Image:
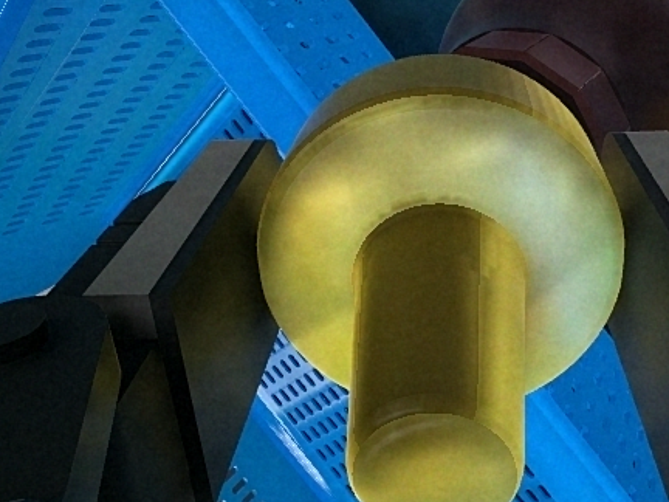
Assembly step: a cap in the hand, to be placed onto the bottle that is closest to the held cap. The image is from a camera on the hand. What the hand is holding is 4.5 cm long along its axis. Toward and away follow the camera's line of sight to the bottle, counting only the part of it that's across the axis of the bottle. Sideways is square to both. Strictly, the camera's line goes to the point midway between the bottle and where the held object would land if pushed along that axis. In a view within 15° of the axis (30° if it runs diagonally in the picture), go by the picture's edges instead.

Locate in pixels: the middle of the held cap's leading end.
(442, 211)
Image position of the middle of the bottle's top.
(494, 163)
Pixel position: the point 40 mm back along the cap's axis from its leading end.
(435, 435)
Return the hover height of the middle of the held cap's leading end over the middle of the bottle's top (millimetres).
18 mm
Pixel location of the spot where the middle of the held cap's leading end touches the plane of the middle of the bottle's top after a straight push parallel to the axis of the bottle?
(496, 163)
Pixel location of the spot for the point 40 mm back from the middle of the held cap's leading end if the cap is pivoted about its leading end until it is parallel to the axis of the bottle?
(228, 404)
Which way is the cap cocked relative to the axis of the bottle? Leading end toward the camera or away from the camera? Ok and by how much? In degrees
away, 18 deg
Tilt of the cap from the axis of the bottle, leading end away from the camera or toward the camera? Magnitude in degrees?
away, 18 deg
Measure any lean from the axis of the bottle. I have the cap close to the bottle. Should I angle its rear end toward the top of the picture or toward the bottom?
Top
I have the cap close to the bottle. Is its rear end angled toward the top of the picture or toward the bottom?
Bottom
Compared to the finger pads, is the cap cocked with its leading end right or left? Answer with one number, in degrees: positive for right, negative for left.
0
